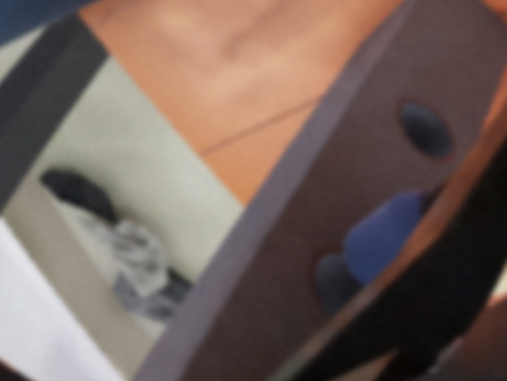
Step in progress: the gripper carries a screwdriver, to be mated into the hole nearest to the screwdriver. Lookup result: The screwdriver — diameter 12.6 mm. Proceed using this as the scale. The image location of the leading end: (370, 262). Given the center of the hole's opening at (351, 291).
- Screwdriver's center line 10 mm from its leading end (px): (407, 236)
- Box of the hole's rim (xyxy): [314, 253, 385, 330]
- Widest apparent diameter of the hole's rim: 87 px
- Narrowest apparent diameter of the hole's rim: 58 px
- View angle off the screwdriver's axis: 46 degrees
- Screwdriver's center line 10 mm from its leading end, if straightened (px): (407, 233)

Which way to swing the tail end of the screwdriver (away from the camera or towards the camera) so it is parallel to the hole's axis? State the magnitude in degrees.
3 degrees away
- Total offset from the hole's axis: 2 mm
